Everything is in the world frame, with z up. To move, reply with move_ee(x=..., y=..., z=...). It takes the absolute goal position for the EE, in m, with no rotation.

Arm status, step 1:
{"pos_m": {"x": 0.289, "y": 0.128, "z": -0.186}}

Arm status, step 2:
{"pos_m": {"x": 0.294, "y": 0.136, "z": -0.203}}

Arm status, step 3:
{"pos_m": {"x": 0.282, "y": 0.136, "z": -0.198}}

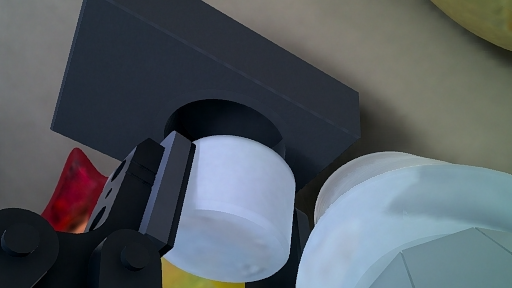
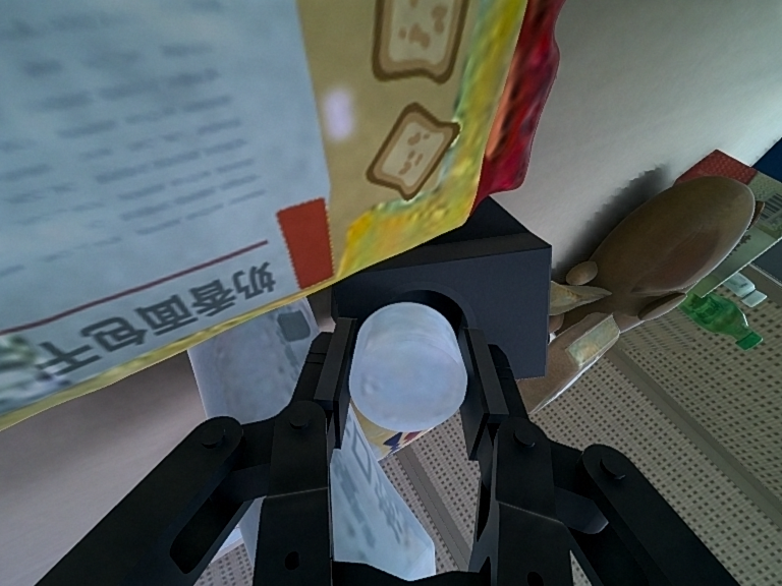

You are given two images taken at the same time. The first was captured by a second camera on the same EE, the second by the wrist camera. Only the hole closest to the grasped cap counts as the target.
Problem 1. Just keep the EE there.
move_ee(x=0.282, y=0.136, z=-0.198)
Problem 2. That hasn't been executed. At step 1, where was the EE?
{"x": 0.289, "y": 0.128, "z": -0.186}
